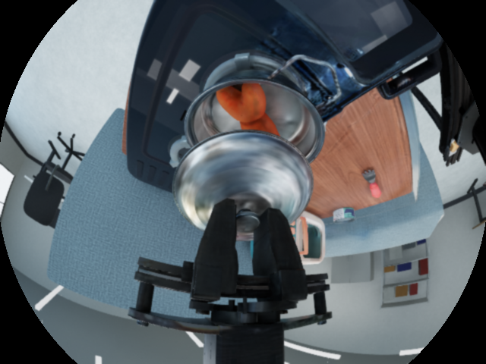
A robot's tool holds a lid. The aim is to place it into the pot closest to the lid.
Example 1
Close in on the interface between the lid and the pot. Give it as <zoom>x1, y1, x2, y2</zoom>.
<zoom>70, 20, 360, 310</zoom>
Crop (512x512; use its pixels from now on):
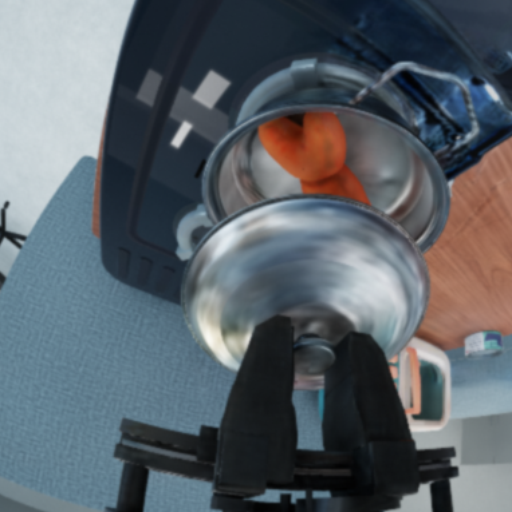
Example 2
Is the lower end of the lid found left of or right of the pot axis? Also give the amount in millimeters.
Left, 1.4 mm
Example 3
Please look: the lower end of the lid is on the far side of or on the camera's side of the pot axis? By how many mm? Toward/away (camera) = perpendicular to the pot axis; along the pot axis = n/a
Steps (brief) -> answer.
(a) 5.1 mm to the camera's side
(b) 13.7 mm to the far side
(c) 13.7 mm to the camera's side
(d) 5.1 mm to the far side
Leading end at (307, 313), pot at (323, 216)
Gap along the axis ≈ 36.6 mm
Pushed straight in, it lands at (317, 236)
Its miss has a component of 20.7 px away from the camera
Scale that way ≈ 1.51 px/mm
Offset = 20.7 / 1.51 = 13.7 mm
=> b
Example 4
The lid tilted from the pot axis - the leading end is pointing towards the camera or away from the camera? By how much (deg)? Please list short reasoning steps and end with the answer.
If it were straight, the lid would be seen about 67° from end-on
It's seen about 42° from end-on
Its rear end leans 67 - 42 = 25° towards the camera, so its leading end points away from the camera
=> Away, 25°
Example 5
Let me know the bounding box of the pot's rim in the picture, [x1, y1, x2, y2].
[205, 107, 445, 277]
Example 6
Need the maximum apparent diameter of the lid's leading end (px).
246 px
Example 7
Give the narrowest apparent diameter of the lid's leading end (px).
192 px
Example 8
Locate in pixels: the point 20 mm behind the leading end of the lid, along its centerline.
(310, 353)
